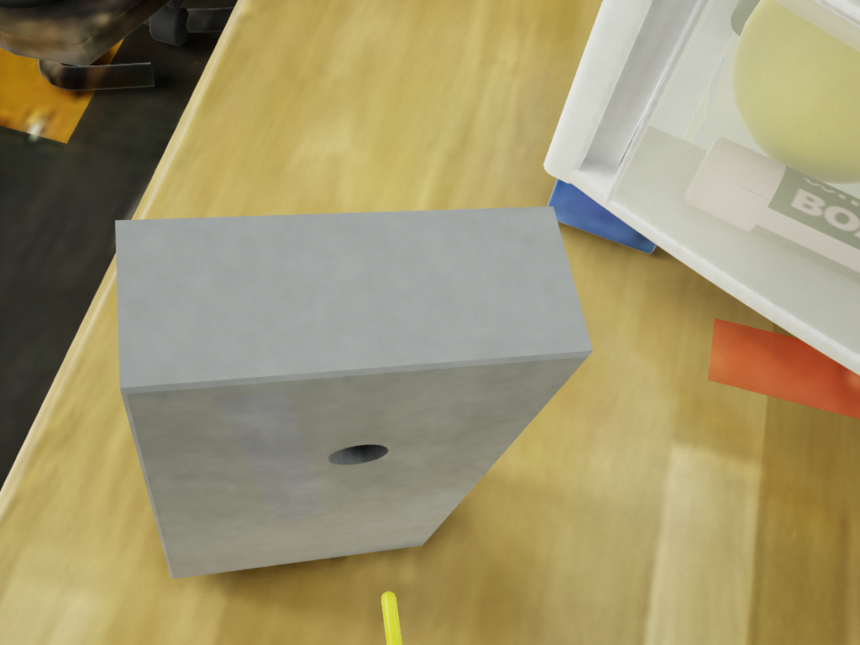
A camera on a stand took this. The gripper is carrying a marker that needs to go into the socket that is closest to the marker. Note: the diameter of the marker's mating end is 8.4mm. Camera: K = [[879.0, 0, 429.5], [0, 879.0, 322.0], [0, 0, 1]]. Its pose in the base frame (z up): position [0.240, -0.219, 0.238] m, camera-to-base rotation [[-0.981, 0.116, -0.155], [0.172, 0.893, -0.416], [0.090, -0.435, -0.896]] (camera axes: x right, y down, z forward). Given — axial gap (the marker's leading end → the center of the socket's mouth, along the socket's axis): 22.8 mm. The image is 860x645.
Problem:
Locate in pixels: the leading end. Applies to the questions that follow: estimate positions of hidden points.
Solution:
[387, 591]

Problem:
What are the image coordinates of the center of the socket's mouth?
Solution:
[358, 455]

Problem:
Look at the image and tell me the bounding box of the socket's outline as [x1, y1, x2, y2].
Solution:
[327, 444, 388, 464]

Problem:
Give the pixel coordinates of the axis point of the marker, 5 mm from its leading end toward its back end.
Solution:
[391, 622]

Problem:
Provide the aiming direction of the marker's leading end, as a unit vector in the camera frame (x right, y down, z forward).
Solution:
[-0.15, -0.94, 0.31]

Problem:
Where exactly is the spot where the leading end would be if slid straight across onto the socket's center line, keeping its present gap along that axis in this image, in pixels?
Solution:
[377, 589]

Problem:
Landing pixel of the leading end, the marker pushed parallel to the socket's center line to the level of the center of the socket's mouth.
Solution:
[368, 460]

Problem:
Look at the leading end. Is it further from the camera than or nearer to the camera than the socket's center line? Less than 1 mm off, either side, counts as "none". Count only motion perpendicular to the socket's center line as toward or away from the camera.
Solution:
further

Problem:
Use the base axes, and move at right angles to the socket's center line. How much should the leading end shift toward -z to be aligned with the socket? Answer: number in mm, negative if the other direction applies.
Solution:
-4.0

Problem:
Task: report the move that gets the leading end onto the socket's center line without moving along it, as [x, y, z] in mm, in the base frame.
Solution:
[1.9, 0.0, 4.0]

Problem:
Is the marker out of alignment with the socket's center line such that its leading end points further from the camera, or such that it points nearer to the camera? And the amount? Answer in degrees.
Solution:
7 deg nearer

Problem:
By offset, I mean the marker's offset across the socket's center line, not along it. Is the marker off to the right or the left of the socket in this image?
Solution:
The right

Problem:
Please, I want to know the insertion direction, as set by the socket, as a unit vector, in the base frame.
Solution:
[0.00, -1.00, 0.00]

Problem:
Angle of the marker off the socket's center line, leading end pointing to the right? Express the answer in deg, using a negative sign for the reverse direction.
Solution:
1

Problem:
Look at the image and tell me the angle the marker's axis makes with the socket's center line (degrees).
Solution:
7
